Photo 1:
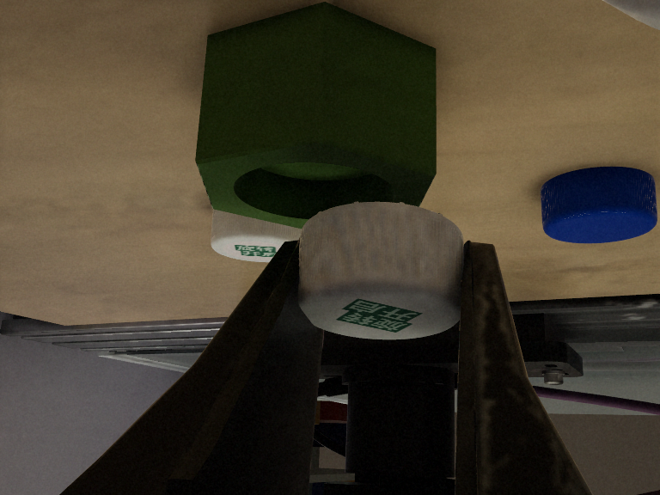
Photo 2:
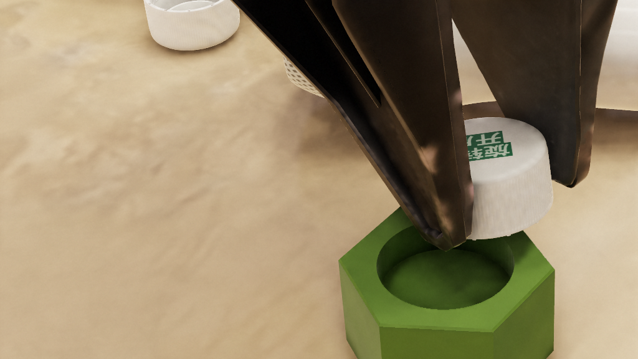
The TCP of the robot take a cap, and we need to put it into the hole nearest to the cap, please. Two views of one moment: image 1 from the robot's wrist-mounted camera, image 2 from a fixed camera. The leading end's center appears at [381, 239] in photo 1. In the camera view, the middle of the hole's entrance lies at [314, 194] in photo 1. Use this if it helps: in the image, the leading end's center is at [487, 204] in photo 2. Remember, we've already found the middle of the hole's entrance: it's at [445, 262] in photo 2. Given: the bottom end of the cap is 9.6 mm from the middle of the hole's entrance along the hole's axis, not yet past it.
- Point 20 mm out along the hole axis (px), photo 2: [442, 194]
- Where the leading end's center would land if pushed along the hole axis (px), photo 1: [382, 190]
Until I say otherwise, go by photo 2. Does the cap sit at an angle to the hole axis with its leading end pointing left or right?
Right
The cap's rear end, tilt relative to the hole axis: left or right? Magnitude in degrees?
5° left
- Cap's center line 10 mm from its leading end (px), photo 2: [482, 166]
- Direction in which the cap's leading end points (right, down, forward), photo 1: [0.07, -0.91, 0.42]
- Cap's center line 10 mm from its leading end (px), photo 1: [379, 288]
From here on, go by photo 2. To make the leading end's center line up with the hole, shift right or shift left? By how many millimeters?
10.0 mm left
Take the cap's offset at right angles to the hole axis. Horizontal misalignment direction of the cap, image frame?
right
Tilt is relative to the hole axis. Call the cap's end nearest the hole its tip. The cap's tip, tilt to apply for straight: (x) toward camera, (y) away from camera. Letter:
y
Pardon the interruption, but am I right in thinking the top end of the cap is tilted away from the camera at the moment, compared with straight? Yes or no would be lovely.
Yes
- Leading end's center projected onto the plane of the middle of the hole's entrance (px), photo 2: [487, 236]
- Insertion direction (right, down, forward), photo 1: [0.04, -0.96, 0.28]
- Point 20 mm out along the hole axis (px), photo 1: [309, 294]
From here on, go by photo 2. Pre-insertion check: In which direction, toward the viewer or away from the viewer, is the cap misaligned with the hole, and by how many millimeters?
Away from the viewer, 8.9 mm
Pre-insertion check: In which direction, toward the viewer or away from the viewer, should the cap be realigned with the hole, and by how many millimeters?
Toward the viewer, 8.9 mm
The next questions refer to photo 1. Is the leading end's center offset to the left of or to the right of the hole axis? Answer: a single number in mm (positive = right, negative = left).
+13.0
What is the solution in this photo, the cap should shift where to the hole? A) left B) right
A
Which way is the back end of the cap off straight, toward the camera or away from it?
Toward the camera, by 9°.
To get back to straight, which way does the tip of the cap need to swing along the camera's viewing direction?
Toward the camera
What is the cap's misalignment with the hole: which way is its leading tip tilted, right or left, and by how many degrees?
Right, 2 degrees
